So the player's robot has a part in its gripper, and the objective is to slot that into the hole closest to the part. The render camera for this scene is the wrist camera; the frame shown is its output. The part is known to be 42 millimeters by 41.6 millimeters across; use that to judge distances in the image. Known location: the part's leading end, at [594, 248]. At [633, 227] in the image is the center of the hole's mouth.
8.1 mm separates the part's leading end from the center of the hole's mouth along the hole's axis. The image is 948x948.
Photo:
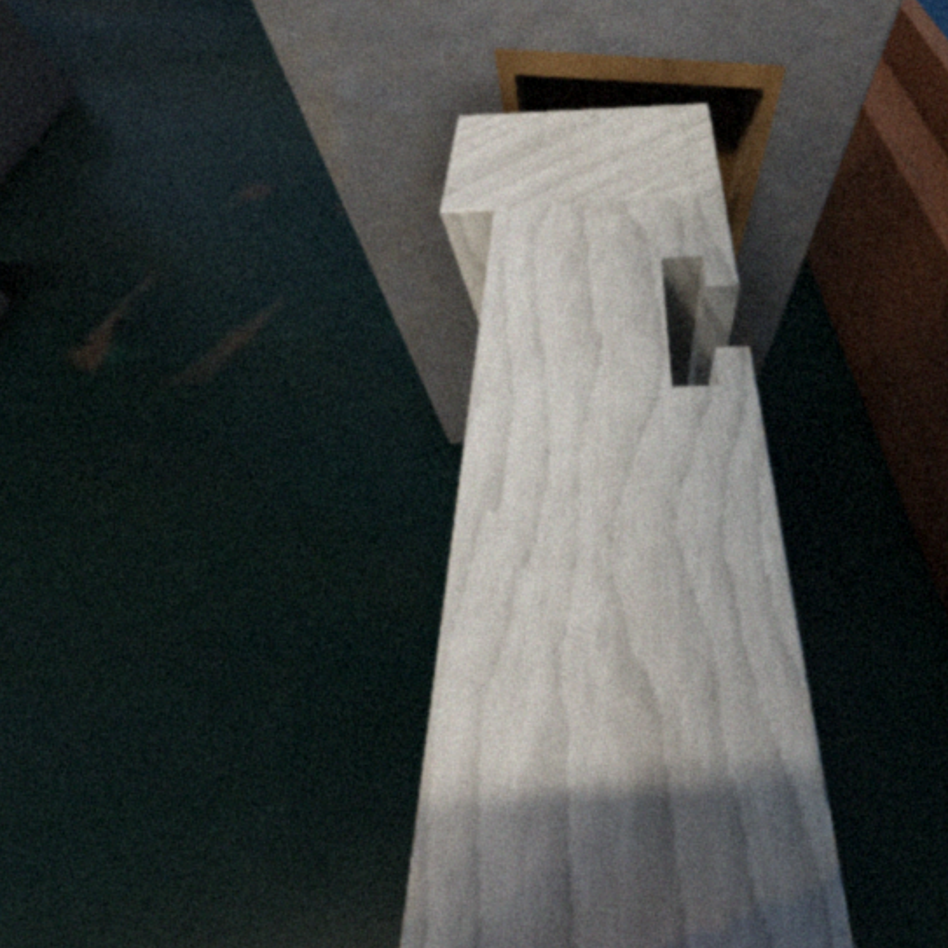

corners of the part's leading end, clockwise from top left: [457, 114], [708, 102], [685, 336], [520, 343]
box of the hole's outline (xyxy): [514, 74, 764, 325]
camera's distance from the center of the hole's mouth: 12.8 cm
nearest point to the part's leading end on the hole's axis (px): [635, 251]
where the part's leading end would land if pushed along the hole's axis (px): [594, 224]
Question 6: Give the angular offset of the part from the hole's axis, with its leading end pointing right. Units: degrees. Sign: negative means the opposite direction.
1
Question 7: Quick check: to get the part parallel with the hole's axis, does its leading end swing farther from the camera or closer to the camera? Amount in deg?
farther, 1 degree
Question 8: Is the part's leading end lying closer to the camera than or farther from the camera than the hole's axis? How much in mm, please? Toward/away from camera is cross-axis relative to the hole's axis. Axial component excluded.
closer, 1 mm
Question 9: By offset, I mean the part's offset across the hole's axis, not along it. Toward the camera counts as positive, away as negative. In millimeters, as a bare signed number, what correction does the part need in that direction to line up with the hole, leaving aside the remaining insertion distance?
-1
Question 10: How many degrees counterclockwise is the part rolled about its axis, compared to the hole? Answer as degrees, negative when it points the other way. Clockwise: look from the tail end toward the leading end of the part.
4
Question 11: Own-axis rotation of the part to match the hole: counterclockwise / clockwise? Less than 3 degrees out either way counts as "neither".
clockwise
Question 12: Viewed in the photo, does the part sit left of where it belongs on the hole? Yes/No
Yes
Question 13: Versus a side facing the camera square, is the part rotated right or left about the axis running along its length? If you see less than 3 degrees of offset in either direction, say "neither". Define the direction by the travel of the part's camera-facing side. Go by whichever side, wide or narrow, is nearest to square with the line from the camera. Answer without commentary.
left
